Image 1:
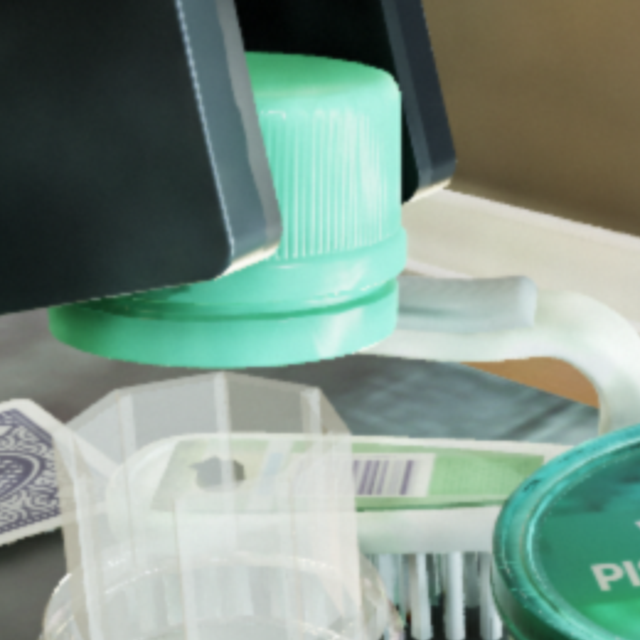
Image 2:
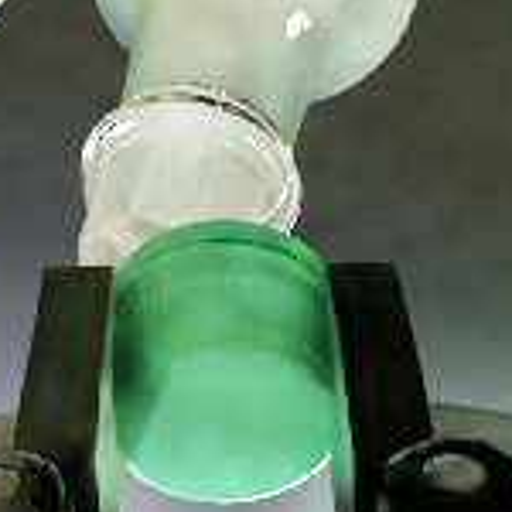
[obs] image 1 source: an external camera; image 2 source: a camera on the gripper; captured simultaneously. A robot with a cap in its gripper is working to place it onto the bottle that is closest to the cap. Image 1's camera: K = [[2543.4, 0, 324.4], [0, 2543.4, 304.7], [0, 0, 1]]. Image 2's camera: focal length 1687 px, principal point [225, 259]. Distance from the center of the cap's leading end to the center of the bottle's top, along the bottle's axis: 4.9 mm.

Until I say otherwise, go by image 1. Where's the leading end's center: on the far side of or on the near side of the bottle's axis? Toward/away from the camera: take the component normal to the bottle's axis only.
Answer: far side
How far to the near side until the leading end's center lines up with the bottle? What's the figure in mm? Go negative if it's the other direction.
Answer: 7.3
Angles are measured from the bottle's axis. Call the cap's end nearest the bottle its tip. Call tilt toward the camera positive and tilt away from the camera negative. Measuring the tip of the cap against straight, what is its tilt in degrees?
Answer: +9°
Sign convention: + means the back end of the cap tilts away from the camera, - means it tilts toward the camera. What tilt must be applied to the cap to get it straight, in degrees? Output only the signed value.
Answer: -9
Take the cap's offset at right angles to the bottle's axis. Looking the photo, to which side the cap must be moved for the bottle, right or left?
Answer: Left
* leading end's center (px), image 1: [222, 325]
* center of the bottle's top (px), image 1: [200, 433]
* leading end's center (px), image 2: [222, 305]
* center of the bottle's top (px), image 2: [164, 279]
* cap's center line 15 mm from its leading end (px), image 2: [224, 404]
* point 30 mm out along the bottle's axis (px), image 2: [108, 480]
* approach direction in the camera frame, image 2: [0.16, -0.66, 0.73]
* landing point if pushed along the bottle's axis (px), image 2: [229, 274]
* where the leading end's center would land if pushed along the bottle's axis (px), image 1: [228, 387]
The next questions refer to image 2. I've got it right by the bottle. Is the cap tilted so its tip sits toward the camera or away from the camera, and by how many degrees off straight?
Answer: Tip away from the camera, 3°
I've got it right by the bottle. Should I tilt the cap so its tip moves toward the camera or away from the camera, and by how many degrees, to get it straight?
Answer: Tip toward the camera, 3°
